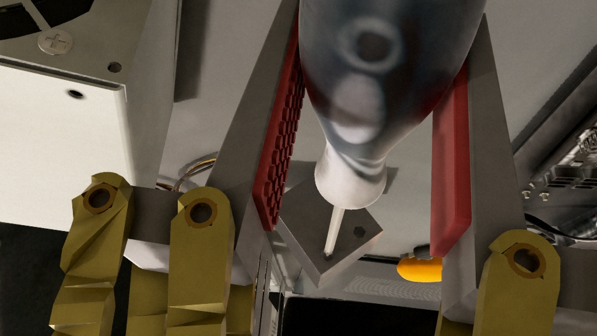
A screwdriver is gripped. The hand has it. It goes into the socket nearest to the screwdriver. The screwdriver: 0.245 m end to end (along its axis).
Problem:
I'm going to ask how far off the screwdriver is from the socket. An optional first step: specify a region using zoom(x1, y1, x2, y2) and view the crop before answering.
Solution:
zoom(290, 210, 390, 310)
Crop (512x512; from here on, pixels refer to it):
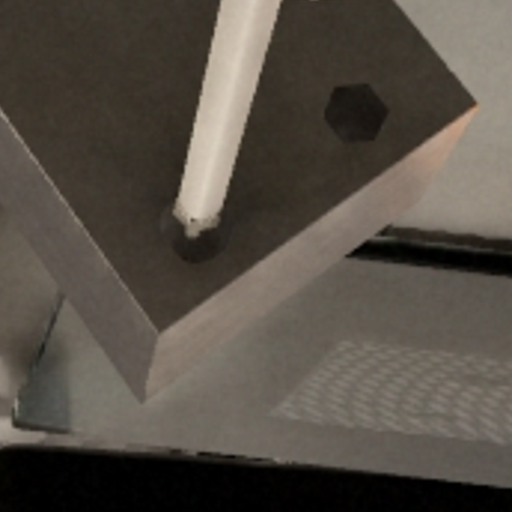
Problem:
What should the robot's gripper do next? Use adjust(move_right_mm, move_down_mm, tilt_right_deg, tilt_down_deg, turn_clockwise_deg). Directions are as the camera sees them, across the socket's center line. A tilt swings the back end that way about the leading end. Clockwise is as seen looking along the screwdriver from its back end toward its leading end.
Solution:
adjust(0.5, -0.1, 0, 0, 0)
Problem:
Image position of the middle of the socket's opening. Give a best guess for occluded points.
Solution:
(197, 226)
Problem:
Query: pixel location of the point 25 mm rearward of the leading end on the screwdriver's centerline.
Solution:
(205, 173)
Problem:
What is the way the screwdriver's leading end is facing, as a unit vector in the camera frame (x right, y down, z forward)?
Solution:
[0.00, 0.44, 0.90]
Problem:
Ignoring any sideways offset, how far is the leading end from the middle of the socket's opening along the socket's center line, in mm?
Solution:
Hard to tell when looking along the axis: roughly 0 to 22 mm. A look from the side would settle it.
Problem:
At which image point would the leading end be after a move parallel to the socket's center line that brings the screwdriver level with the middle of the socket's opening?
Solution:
(193, 226)
